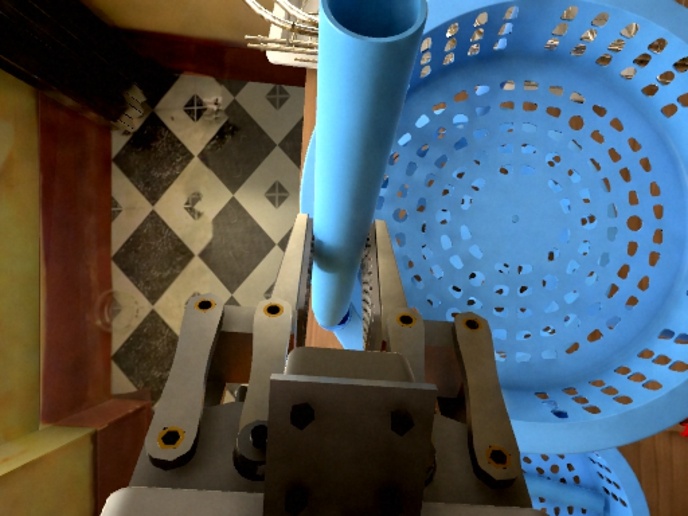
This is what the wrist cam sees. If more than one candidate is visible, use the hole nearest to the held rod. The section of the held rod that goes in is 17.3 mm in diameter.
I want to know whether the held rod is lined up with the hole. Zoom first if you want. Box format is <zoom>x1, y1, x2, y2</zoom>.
<zoom>240, 250, 380, 390</zoom>
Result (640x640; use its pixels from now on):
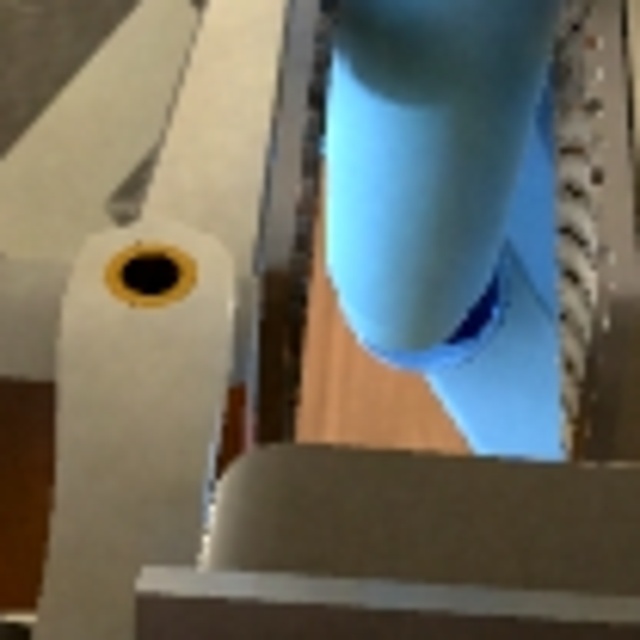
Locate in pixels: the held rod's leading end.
(405, 291)
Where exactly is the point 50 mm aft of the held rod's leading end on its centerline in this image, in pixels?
(424, 161)
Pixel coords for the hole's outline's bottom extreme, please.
(426, 360)
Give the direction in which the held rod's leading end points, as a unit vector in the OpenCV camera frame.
[-0.07, 0.39, 0.92]
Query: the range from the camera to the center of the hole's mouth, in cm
30.5 cm
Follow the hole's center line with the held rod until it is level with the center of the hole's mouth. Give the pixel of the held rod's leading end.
(409, 289)
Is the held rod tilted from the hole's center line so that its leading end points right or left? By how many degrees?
Left, 8.7°
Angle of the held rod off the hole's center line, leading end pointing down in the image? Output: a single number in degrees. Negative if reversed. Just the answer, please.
19.8
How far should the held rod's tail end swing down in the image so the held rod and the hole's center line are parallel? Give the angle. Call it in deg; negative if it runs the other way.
19.8
